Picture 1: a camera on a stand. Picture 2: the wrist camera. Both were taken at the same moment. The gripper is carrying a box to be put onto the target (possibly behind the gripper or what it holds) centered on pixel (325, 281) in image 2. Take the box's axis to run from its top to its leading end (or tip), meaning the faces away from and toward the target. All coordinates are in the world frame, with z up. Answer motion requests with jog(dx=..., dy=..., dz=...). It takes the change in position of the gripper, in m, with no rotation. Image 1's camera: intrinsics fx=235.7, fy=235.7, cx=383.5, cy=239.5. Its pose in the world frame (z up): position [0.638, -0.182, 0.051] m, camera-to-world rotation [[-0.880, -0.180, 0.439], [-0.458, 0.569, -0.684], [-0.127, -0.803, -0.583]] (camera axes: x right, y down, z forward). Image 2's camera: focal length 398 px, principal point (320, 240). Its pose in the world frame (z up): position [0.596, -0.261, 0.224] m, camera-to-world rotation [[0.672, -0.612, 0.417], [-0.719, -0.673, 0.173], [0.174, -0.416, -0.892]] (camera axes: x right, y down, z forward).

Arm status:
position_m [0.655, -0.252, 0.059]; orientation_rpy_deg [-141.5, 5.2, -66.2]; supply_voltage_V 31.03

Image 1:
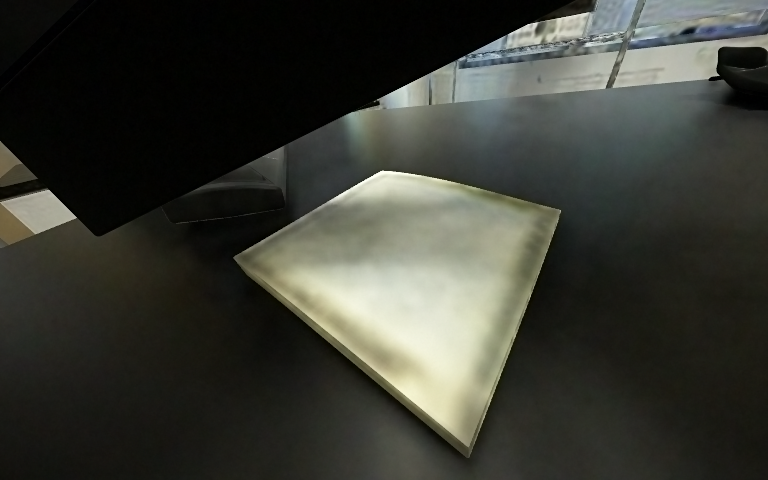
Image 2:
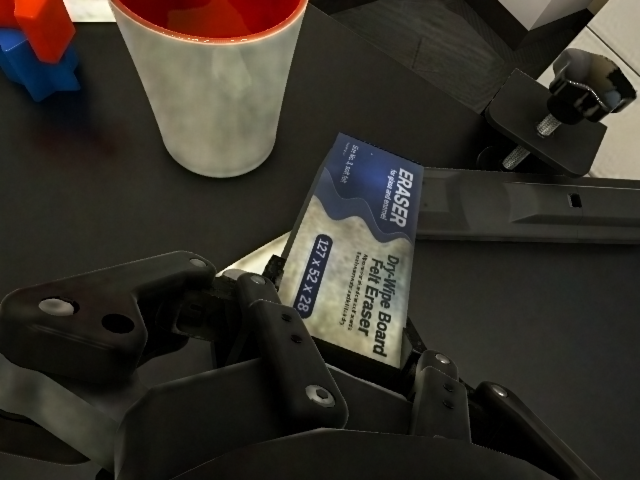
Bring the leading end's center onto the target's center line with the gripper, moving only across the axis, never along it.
jog(dx=0.000, dy=0.000, dz=0.000)
